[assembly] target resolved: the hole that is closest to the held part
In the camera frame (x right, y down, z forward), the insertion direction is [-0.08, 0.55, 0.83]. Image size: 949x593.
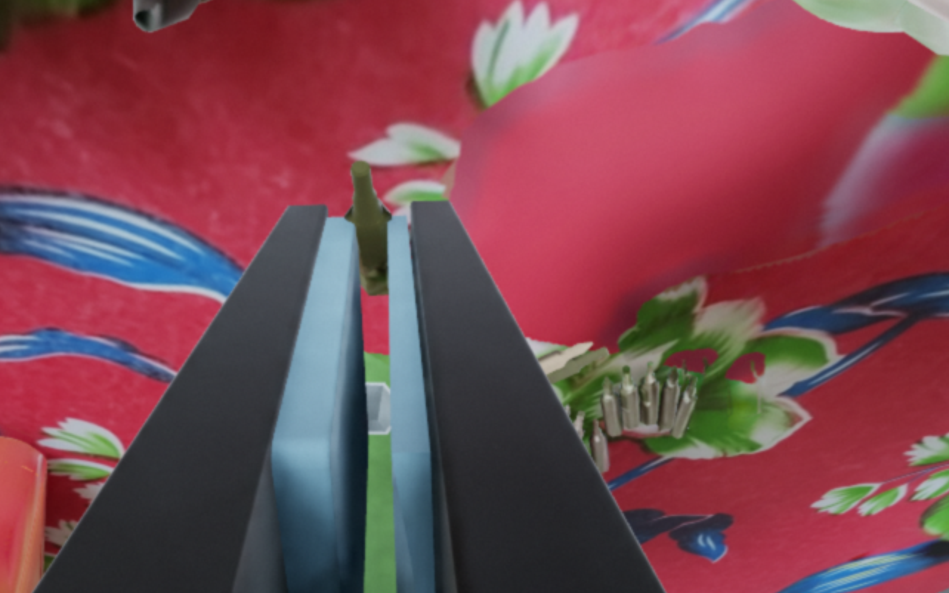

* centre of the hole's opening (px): (367, 407)
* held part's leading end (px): (378, 283)
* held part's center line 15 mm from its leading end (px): (368, 222)
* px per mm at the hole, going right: 6.3
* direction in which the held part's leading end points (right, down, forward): [0.04, 0.40, 0.91]
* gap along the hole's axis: 31.7 mm
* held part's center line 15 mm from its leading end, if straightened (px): (387, 203)
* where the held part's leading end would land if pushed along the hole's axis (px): (367, 390)
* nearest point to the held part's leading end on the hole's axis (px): (379, 303)
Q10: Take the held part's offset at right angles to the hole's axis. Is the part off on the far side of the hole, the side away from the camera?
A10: Yes
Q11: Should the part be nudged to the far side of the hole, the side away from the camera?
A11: No
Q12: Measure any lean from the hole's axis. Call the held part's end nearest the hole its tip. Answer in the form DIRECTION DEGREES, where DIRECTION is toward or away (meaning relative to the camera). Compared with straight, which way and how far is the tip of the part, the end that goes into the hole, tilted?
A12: away 10
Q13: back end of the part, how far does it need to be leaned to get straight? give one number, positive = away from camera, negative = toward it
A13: +10°
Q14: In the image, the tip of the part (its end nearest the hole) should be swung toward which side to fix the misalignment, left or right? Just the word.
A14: left
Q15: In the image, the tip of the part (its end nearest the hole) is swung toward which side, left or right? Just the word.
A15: right
